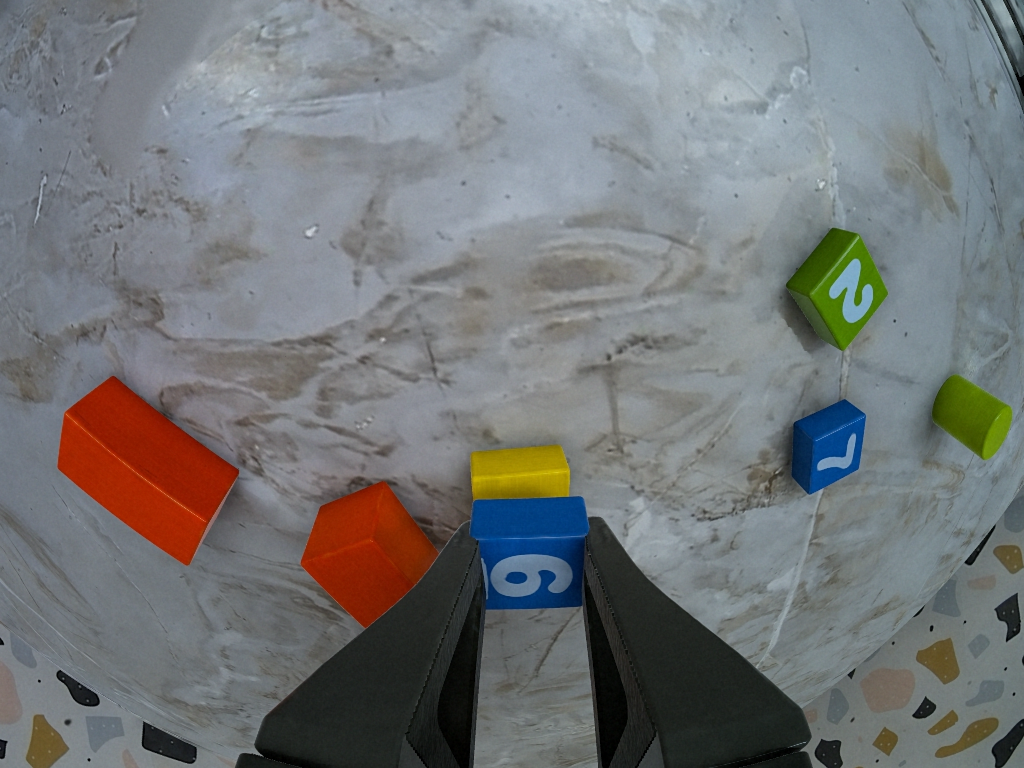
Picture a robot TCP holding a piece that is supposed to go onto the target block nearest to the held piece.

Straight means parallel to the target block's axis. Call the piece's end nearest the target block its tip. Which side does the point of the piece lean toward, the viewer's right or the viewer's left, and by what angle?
The viewer's right, 6°
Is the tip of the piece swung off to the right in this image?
Yes.
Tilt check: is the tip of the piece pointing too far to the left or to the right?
right
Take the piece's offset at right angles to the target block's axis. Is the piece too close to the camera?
Yes.
